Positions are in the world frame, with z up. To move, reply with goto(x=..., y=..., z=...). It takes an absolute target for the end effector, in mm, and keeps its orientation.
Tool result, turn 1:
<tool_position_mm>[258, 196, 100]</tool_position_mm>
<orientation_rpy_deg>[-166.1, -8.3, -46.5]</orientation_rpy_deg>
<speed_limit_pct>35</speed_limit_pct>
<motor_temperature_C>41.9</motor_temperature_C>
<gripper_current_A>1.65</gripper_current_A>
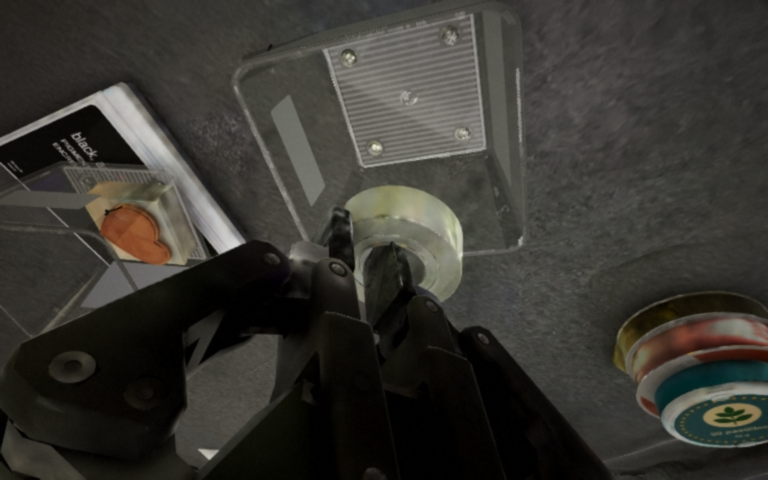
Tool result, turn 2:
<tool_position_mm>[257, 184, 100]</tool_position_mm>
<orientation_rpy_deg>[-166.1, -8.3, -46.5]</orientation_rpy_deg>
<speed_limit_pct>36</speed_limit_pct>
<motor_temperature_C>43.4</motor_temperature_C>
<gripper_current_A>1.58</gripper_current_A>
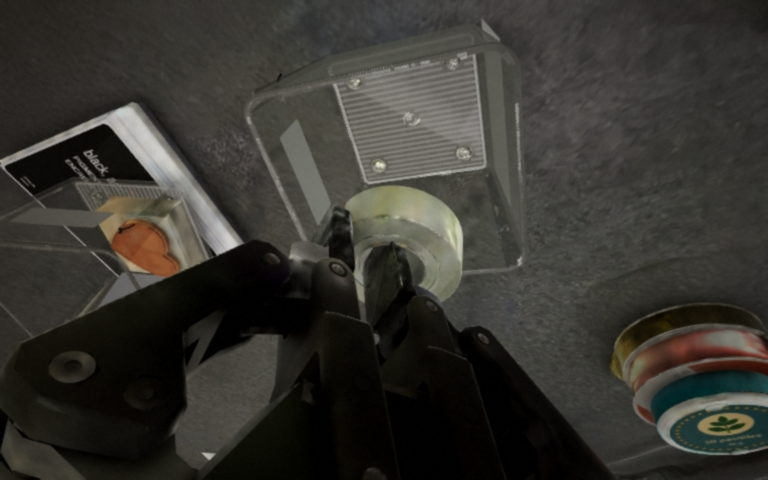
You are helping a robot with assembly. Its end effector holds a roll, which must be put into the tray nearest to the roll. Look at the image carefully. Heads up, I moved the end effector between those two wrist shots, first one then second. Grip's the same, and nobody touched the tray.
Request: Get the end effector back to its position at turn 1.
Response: goto(x=258, y=196, z=100)

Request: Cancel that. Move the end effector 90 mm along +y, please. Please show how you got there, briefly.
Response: Now at [257, 184, 100]
Move by [0, 90, 0]
x: 257 + 0 = 257
y: 184 + 90 = 274
z: 100 + 0 = 100
Answer: goto(x=257, y=274, z=100)
